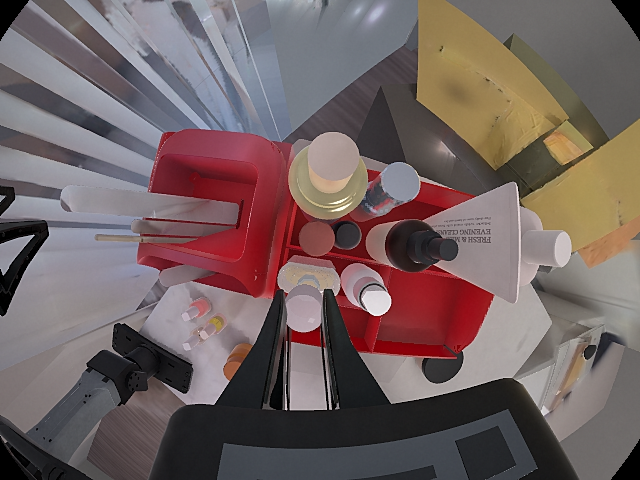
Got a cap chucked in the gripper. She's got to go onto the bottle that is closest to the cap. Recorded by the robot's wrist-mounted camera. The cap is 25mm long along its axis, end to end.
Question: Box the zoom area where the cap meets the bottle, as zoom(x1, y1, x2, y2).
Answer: zoom(270, 240, 370, 340)
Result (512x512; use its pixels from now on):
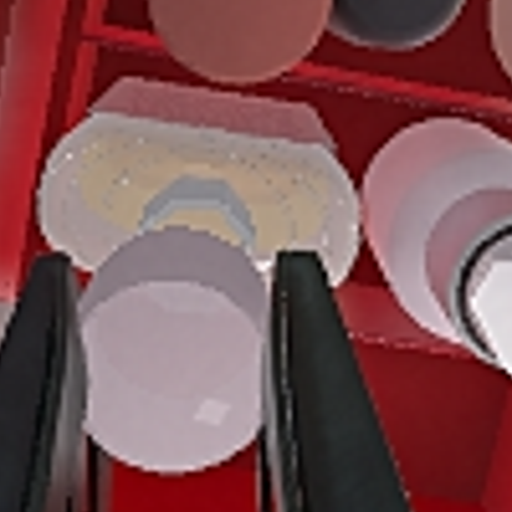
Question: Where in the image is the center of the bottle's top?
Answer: [194, 257]
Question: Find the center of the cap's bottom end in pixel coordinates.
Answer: [177, 320]
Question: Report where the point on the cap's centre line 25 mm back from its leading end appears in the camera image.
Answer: [168, 383]
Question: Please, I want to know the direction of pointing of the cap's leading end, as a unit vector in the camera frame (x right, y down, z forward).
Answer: [-0.02, 0.00, 1.00]
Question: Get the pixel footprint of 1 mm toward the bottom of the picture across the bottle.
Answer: 7.3
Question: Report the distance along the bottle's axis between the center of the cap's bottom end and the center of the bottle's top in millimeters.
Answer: Hard to tell from nearly end-on: roughly 23 to 41 mm. A look from the side would settle it.
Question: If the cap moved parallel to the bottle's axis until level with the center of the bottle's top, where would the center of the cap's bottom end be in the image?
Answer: [187, 260]
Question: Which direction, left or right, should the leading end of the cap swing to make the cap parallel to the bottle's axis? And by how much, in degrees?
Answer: 0°
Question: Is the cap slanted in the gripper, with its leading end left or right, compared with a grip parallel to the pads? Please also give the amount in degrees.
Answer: 0°
